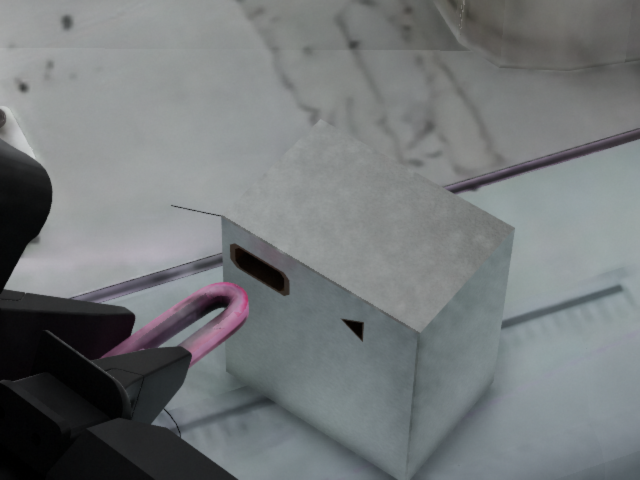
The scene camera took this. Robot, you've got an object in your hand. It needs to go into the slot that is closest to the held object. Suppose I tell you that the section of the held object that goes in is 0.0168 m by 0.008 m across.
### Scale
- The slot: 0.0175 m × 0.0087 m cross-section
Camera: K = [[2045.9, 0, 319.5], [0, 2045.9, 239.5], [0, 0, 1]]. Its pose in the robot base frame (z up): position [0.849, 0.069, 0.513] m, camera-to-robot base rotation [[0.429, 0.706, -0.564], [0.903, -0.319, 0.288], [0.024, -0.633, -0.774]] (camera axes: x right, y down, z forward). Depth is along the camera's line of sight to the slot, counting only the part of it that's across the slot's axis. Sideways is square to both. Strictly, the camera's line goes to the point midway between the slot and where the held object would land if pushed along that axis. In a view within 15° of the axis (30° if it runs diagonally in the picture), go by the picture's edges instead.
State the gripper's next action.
Swing the object's rear end 7.2 deg right, pivoting on its leading end. Turn it 5.4 deg clockwise, as seen from its rear end. Shift the object 0.8 mm left and 1.3 mm to the near side. Then guide it straight in.
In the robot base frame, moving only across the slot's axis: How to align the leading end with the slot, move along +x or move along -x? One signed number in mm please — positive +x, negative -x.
-0.1
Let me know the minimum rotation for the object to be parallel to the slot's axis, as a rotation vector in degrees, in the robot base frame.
[3, 1, 6]
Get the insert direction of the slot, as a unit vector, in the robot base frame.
[-0.47, 0.88, 0.00]
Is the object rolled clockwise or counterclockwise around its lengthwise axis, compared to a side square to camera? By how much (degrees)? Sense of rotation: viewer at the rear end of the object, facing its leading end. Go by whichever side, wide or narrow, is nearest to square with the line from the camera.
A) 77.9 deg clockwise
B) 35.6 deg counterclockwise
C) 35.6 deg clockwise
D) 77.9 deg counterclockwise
B
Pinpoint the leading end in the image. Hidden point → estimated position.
[241, 292]
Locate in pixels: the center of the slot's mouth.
[259, 269]
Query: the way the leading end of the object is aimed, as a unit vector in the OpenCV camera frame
[0.68, -0.52, 0.52]
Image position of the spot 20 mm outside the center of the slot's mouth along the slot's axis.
[215, 314]
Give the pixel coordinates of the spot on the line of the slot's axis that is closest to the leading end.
[240, 288]
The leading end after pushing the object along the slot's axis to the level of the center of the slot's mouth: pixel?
[259, 273]
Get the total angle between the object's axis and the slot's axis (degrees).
7.2
